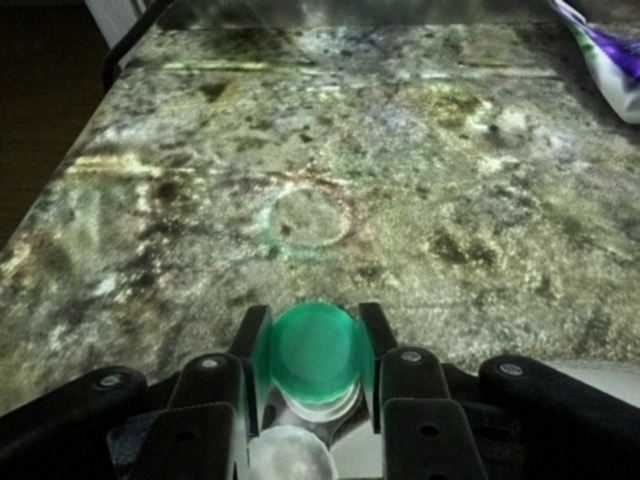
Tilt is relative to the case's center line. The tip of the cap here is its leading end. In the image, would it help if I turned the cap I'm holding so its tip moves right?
Yes

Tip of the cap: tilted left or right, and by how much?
Left by 4°

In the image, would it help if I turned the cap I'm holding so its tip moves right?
Yes

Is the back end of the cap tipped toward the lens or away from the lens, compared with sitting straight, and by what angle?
Toward the lens, 5°

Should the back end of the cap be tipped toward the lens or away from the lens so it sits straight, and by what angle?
Away from the lens, 5°

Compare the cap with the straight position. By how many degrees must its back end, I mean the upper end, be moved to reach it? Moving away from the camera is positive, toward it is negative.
+5°

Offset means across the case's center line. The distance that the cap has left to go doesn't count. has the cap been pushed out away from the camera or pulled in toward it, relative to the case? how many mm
pushed out away from the camera, 5.8 mm
